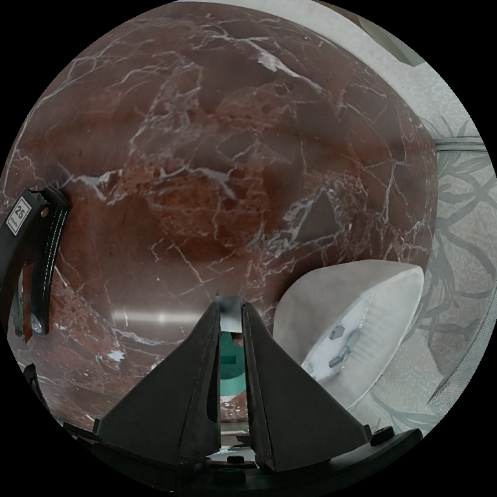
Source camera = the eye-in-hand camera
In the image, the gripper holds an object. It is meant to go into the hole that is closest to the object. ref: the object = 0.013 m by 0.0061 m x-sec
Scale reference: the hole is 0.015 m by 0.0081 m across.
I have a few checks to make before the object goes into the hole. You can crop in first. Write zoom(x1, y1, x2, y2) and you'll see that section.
zoom(160, 250, 300, 390)
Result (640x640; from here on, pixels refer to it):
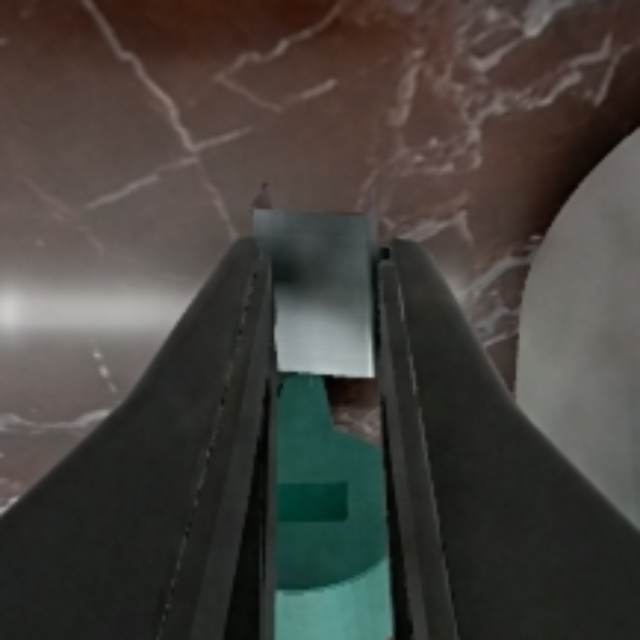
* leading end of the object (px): (327, 358)
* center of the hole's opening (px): (298, 502)
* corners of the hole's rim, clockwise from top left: (251, 483), (346, 481), (347, 520), (247, 522)
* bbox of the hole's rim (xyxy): [247, 481, 347, 522]
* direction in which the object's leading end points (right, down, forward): [0.02, 0.96, 0.26]
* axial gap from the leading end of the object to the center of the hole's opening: 34.1 mm
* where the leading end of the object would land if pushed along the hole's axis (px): (347, 523)
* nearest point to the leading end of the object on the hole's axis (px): (270, 337)

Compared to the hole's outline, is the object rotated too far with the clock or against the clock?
with

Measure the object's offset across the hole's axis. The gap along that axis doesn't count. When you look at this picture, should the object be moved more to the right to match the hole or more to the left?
left

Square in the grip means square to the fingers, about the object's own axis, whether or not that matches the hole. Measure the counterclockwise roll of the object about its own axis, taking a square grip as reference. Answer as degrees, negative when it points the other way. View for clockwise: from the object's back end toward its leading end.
-10

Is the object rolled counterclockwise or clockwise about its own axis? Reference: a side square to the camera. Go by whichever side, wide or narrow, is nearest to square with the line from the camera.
clockwise

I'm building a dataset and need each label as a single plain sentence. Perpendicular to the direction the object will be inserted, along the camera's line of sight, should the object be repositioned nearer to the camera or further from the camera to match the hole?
It should be repositioned further from the camera.

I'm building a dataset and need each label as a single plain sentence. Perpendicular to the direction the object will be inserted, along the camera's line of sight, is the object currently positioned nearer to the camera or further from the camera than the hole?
It is positioned nearer to the camera.

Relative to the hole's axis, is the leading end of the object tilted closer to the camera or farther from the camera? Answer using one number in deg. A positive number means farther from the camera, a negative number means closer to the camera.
0
